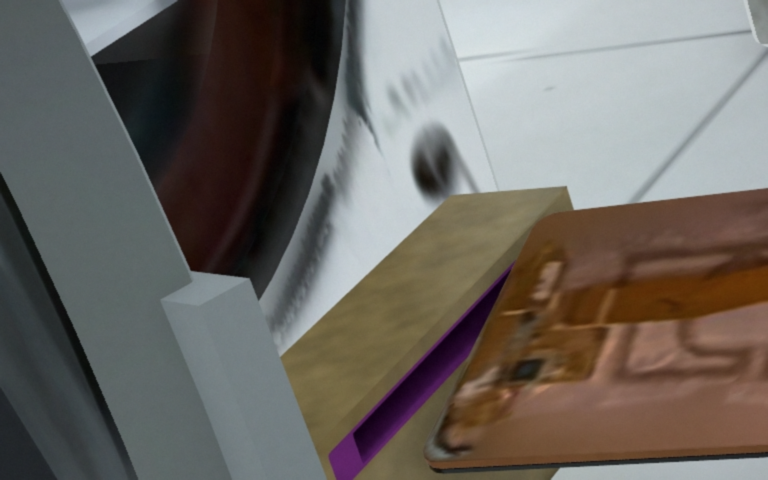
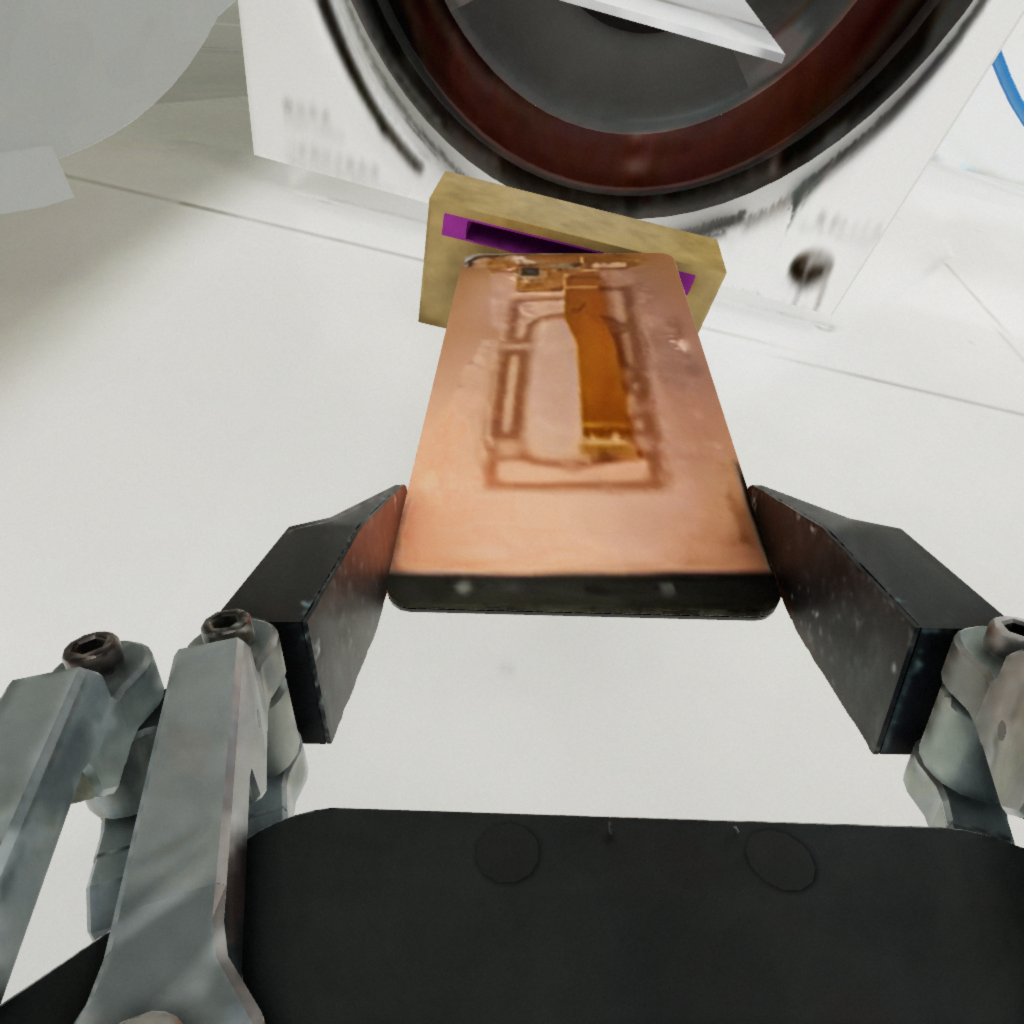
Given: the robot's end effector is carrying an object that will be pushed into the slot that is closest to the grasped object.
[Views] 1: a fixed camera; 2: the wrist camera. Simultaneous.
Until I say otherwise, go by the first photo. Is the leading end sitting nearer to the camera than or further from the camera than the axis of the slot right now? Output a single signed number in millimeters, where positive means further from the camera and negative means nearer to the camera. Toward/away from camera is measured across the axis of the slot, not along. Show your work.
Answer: The first photo: leading end at [482, 337], slot at [454, 347]
The second photo: leading end at [567, 257], slot at [568, 255]
Let g be the gap along the axis, d the offset away from the first photo's camera, and s the offset downward in the first photo
s ≈ -1.8 mm
In the first photo it looks 5.5 mm out along the axis: 0.84 g + 0.55 d = 5.5
In the second photo it looks -0.5 mm across the axis (right is positive): 0.8 d - 0.6 s = -0.5
Solving: g = 7.8 mm, d = -2.0 mm
=> -2.0

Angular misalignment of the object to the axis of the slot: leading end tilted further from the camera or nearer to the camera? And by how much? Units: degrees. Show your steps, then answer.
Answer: Leading end at [482, 337]
50 mm back along its center line: [720, 317]
If it were straight, that would be at [714, 328]
The difference has a component of 6.6 px further from the camera
At about 2.52 px/mm, that's 6.6 / 2.52 = 2.6 mm
Its tail end leans asin(2.6 / 50) = 3° that way, so its leading end points nearer to the camera
=> Nearer, 3 degrees

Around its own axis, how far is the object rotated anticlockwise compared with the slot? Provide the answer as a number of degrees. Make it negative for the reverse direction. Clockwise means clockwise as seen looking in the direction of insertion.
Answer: 12

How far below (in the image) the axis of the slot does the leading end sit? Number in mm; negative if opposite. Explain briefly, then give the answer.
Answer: Leading end at [482, 337], slot at [454, 347]
Gap along the axis ≈ 7.9 mm
Pushed straight in, it lands at [448, 338]
Its miss has a component of 9.0 px toward the top of the picture
Scale that way ≈ 5.11 px/mm
Offset = 9.0 / 5.11 = 1.8 mm
=> -1.8

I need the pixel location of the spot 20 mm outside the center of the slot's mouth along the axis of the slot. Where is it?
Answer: [541, 344]

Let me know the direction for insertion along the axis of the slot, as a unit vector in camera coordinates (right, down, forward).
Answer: [-0.82, 0.05, 0.57]

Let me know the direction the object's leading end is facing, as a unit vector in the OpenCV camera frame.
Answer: [-0.85, 0.09, 0.52]

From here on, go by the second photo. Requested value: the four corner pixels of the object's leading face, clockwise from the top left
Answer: [469, 253], [666, 252], [664, 261], [470, 261]

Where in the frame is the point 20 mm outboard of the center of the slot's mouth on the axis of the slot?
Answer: [566, 279]

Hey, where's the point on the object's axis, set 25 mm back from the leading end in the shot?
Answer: [568, 290]

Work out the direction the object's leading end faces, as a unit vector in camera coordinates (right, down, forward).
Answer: [0.05, -0.72, 0.69]

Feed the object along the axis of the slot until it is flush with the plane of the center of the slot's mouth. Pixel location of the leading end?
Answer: [568, 247]
